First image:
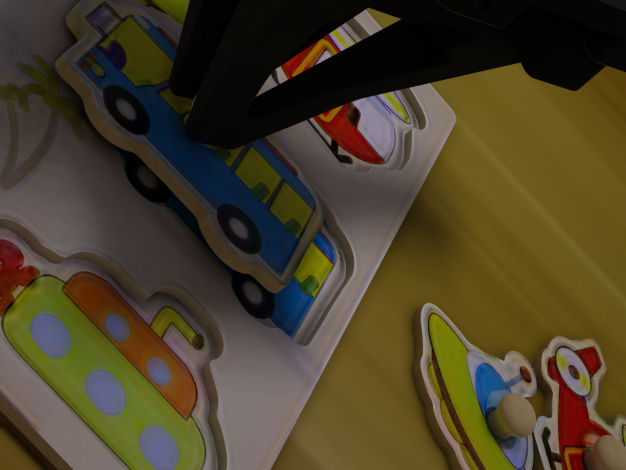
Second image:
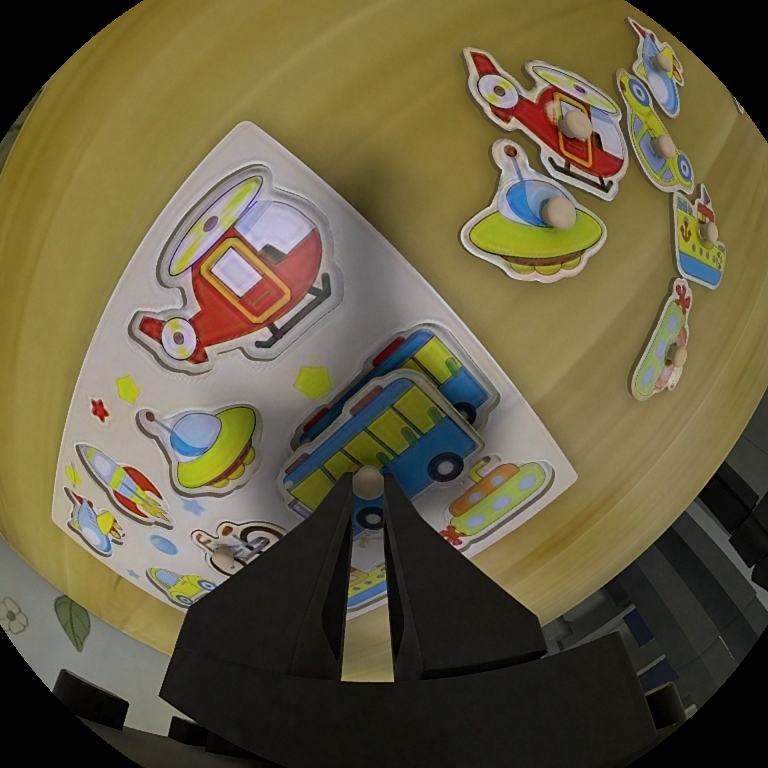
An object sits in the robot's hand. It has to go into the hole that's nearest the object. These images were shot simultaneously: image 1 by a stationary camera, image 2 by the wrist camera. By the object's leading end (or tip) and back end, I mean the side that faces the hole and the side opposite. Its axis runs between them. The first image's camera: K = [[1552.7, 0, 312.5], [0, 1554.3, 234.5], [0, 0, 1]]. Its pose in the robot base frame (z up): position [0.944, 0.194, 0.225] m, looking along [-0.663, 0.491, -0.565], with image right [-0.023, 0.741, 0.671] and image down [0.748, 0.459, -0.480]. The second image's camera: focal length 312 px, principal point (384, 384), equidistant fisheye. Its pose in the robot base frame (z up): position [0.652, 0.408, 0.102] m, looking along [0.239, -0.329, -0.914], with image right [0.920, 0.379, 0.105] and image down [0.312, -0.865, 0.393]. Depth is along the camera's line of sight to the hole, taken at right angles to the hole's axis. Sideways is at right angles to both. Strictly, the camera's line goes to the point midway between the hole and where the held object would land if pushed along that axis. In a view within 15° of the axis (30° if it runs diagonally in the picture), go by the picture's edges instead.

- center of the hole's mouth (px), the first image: (224, 183)
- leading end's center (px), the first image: (184, 137)
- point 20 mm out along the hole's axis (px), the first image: (278, 140)
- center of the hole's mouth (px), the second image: (389, 433)
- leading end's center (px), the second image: (370, 471)
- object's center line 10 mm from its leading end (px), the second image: (369, 487)
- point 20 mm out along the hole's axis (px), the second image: (396, 467)
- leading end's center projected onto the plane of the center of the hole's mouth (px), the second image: (369, 464)
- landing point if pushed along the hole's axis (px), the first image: (173, 146)
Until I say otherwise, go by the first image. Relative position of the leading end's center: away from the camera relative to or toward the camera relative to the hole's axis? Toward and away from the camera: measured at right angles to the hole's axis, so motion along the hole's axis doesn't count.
toward
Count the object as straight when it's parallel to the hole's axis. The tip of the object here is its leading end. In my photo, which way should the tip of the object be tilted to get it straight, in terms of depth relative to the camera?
Away from the camera
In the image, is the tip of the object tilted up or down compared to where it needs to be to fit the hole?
down
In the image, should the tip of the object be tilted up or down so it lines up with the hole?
up
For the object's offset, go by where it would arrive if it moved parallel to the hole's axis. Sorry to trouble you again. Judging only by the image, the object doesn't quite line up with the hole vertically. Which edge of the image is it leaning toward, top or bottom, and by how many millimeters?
Top, 14.4 mm
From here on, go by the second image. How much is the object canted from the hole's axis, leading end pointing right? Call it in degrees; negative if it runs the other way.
5
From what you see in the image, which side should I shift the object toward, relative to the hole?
The right
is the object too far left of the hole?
yes
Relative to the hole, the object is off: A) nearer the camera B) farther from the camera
B
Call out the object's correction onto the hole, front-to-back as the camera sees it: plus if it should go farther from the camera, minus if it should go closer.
-13.0 mm
